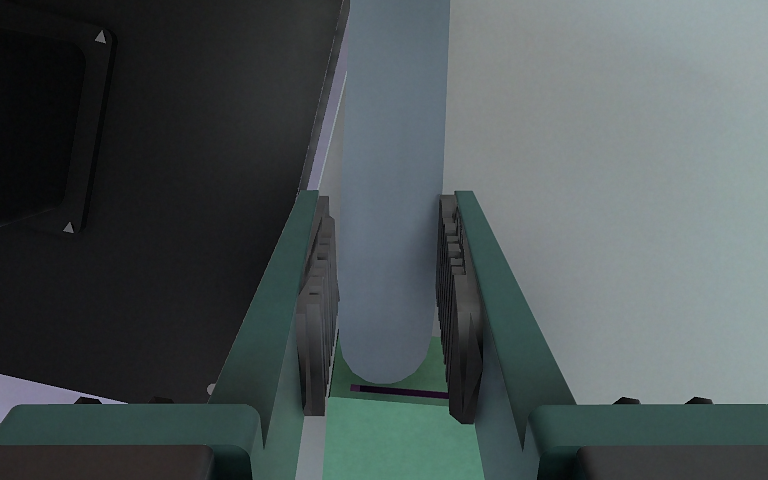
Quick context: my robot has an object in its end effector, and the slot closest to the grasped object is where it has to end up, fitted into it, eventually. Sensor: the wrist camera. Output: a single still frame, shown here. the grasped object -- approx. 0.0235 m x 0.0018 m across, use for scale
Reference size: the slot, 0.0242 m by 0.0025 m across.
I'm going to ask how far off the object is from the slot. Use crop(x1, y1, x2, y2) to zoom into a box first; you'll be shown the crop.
crop(170, 30, 590, 450)
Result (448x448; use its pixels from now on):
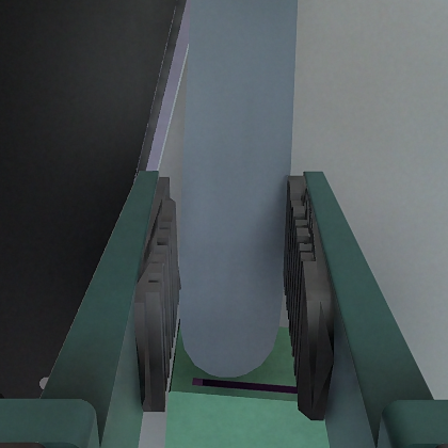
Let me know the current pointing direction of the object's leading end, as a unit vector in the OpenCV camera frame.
[-0.03, 0.85, 0.53]
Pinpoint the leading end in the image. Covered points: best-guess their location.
(227, 374)
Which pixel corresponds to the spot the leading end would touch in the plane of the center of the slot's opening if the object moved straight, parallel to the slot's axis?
(226, 384)
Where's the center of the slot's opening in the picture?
(251, 386)
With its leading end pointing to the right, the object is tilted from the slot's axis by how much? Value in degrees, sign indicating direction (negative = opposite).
+2.7
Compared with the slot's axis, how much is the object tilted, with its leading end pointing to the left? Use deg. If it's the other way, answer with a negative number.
-2.7
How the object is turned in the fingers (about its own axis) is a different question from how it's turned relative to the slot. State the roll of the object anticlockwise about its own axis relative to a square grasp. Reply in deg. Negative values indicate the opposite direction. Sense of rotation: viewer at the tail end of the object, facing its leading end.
+1.6
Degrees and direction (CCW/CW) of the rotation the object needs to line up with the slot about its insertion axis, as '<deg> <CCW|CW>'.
3.1 CW
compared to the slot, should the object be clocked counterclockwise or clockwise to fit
clockwise
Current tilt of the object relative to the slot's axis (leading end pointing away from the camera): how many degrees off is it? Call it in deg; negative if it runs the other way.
+8.7
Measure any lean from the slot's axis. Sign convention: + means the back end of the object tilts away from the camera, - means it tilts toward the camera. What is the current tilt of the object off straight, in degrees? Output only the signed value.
-8.7
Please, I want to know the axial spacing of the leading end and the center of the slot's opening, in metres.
0.003
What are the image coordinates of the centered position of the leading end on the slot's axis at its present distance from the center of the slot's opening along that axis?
(252, 376)
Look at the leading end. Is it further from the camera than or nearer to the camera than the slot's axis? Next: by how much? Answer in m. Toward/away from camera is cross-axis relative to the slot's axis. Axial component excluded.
0.001 m nearer
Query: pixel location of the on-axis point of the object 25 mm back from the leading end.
(231, 293)
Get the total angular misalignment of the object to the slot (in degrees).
9.1
